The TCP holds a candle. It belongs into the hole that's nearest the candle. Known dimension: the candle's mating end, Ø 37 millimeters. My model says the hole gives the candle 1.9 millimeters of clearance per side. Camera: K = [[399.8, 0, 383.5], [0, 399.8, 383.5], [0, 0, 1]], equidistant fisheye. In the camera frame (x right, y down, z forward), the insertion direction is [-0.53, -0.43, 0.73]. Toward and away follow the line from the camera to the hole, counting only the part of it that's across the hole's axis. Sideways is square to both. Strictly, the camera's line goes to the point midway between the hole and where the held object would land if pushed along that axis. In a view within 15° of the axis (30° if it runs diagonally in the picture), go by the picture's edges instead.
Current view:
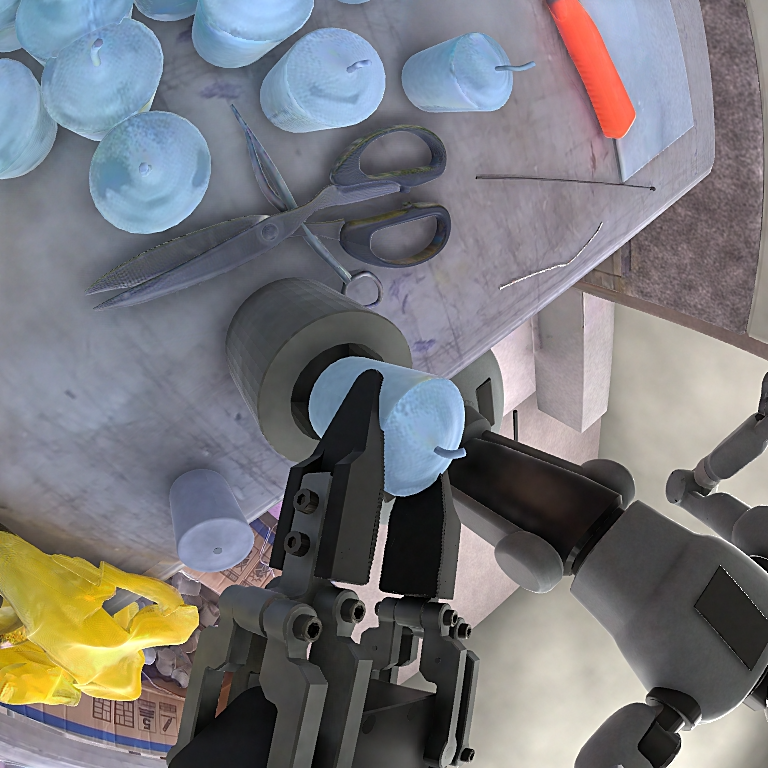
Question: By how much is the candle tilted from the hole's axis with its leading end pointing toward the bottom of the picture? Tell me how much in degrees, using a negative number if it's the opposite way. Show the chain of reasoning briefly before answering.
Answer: Leading end at (346, 400)
50 mm back along its center line: (449, 451)
If it were straight, that would be at (429, 481)
The difference has a component of 35.2 px toward the top of the picture
At about 3.58 px/mm, that's 35.2 / 3.58 = 9.8 mm
Its rear end leans asin(9.8 / 50) = 11° that way, so its leading end points toward the bottom of the picture
So: 11
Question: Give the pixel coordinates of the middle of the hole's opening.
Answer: (342, 394)
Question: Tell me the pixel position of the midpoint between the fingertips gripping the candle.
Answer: (402, 399)
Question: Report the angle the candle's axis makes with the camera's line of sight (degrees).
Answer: 40
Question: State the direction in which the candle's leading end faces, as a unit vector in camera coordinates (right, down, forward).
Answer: [-0.64, -0.26, 0.72]
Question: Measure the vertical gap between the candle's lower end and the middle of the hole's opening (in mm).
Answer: 3.6
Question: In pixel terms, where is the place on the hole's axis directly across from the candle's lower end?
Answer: (346, 399)
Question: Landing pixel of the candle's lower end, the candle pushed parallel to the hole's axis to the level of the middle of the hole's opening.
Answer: (341, 395)
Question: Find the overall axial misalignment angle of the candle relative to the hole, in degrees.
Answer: 12
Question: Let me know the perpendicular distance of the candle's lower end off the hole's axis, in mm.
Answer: 0.4
